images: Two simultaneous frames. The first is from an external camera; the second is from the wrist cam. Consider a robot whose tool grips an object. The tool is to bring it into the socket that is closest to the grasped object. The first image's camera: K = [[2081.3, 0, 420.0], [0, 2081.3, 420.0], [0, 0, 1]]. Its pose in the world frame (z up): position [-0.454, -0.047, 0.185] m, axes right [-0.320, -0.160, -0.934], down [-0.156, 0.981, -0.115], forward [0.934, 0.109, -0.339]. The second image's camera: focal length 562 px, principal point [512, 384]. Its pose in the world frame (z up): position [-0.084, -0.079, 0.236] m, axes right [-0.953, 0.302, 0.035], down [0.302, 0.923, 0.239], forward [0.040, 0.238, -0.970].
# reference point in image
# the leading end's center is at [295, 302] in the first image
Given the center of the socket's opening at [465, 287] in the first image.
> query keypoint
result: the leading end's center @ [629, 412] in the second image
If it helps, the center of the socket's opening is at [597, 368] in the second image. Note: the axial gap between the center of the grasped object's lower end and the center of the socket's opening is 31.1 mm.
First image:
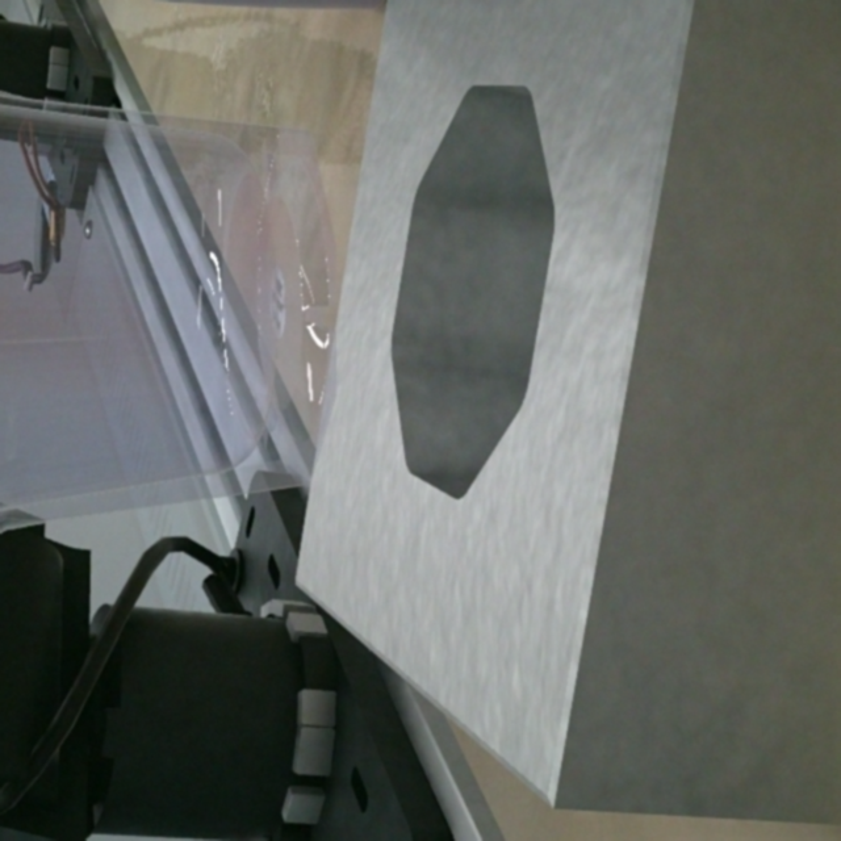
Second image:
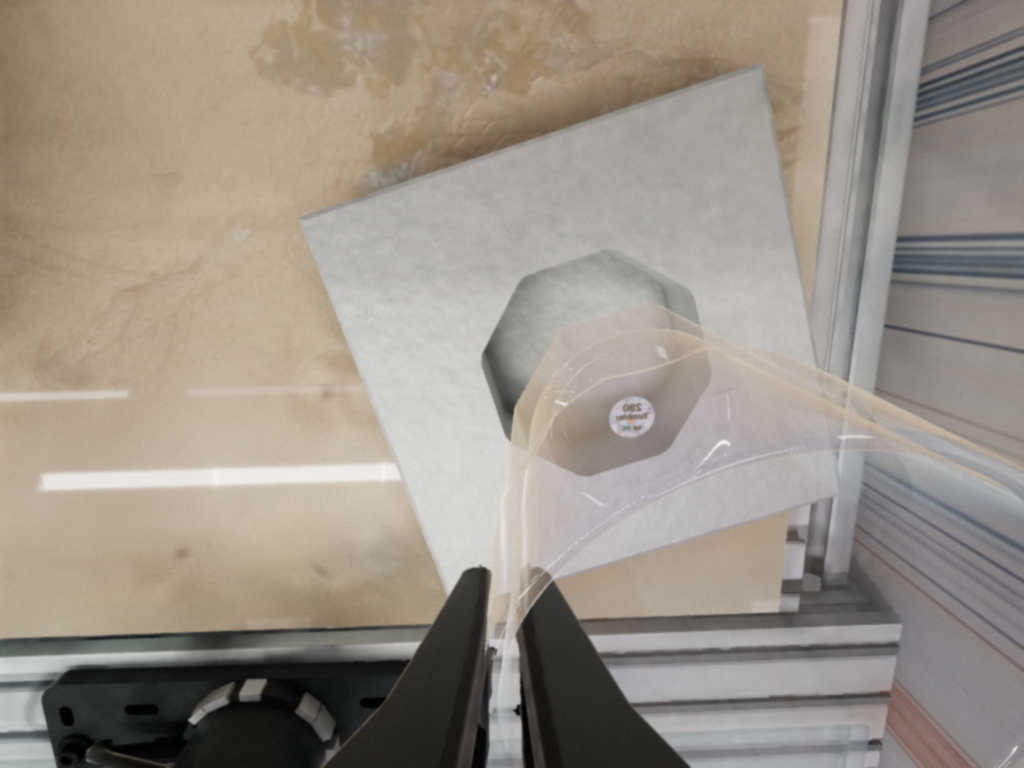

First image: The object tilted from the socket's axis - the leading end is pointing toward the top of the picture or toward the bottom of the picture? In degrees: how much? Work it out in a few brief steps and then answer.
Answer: Leading end at [295, 302]
30 mm back along its center line: [122, 305]
If it were straight, that would be at [125, 278]
The difference has a component of 27.6 px toward the bottom of the picture
At about 5.92 px/mm, that's 27.6 / 5.92 = 4.7 mm
Its tail end leans asin(4.7 / 30) = 9° that way, so its leading end points toward the top of the picture
=> 9° up

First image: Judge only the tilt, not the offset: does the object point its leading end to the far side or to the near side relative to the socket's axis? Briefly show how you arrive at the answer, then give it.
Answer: If it were straight, the object would be seen about 74° from end-on
It's seen about 77° from end-on
Its tail end leans 77 - 74 = 3° to the far side, so its leading end points to the near side
=> near side

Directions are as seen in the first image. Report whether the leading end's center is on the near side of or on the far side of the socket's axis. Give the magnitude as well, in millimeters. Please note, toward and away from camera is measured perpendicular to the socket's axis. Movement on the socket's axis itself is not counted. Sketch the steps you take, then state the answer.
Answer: The first image: leading end at [295, 302], socket at [465, 287]
The second image: leading end at [629, 412], socket at [597, 368]
Let g be the gap along the axis, d the offset away from the first image's camera, and s the offset downward in the first image
s ≈ 6.8 mm
In the first image it looks 28.7 mm out along the axis: 0.94 g + 0.35 d = 28.7
In the second image it looks -1.3 mm across the axis (right is positive): -0.94 d - 0.35 s = -1.3
Solving: g = 31.0 mm, d = -1.1 mm
=> 1.1 mm to the near side
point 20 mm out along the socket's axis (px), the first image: [359, 272]
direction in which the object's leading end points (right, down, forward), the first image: [0.96, -0.03, 0.28]
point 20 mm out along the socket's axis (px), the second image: [609, 382]
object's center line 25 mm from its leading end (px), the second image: [653, 458]
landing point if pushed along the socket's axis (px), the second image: [607, 385]
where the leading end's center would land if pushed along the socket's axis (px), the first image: [462, 325]

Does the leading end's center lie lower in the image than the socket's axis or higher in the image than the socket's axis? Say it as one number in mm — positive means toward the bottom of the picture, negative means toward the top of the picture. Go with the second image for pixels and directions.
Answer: 5.9

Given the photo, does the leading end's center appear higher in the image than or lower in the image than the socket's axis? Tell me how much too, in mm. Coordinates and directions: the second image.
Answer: 5.9 mm lower
